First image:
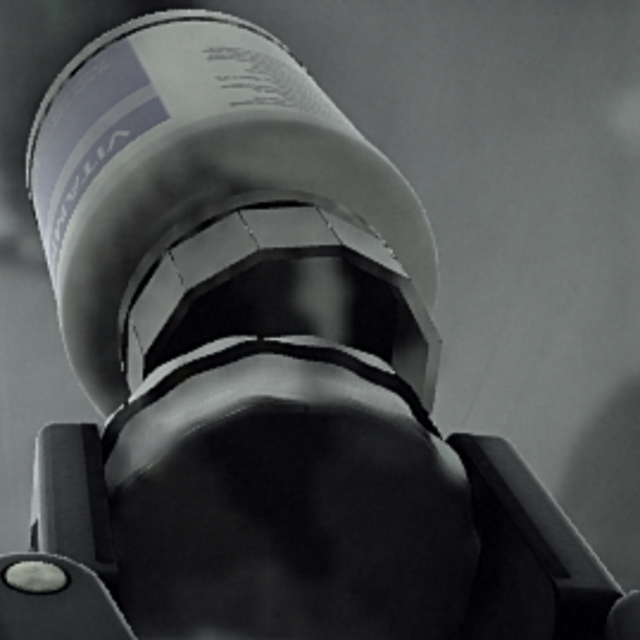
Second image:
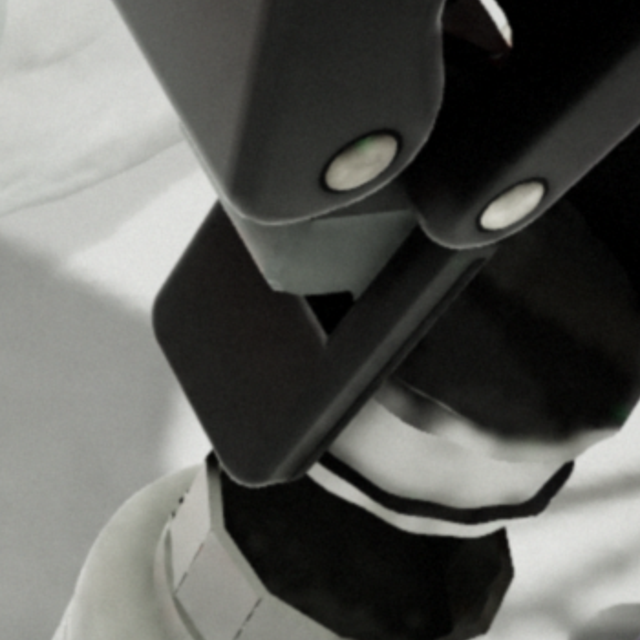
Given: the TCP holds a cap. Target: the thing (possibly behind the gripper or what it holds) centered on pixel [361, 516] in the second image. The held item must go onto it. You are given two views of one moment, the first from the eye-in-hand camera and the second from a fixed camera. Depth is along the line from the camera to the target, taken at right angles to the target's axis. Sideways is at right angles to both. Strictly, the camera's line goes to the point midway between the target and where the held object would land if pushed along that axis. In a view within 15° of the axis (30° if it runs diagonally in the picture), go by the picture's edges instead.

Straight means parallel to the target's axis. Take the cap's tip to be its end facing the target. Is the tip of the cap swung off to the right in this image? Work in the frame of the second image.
No.
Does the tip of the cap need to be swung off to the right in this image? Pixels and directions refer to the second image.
Yes.
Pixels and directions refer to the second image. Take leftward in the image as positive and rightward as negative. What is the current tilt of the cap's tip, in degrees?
5°
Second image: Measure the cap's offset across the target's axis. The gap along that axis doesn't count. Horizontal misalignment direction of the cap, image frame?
left
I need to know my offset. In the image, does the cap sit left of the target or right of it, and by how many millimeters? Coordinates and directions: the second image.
Left of it, 4.9 mm
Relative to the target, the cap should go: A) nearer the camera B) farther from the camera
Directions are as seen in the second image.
A
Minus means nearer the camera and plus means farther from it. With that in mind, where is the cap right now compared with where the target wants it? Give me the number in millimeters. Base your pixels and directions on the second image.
+8.5 mm
